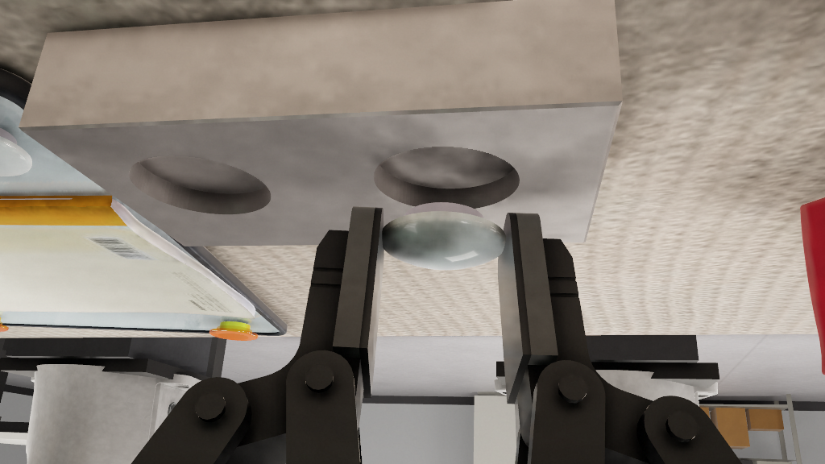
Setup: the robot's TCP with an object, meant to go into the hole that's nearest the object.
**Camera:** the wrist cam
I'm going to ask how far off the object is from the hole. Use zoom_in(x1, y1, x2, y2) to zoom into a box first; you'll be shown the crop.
zoom_in(310, 60, 600, 350)
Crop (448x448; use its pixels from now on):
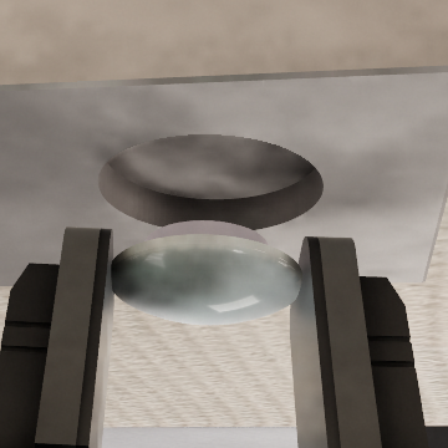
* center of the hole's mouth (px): (209, 188)
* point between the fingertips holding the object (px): (205, 303)
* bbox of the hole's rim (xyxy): [97, 134, 323, 233]
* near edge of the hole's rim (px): (211, 134)
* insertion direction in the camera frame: [0.05, -0.93, 0.36]
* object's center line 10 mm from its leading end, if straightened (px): (204, 310)
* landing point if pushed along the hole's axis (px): (208, 191)
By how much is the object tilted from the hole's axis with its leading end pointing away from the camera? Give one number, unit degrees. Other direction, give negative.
3
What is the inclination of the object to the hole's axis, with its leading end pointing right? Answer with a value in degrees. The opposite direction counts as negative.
0
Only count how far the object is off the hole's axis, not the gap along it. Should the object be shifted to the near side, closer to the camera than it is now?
Yes
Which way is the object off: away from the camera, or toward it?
away
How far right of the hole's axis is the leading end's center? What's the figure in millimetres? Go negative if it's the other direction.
-0.3
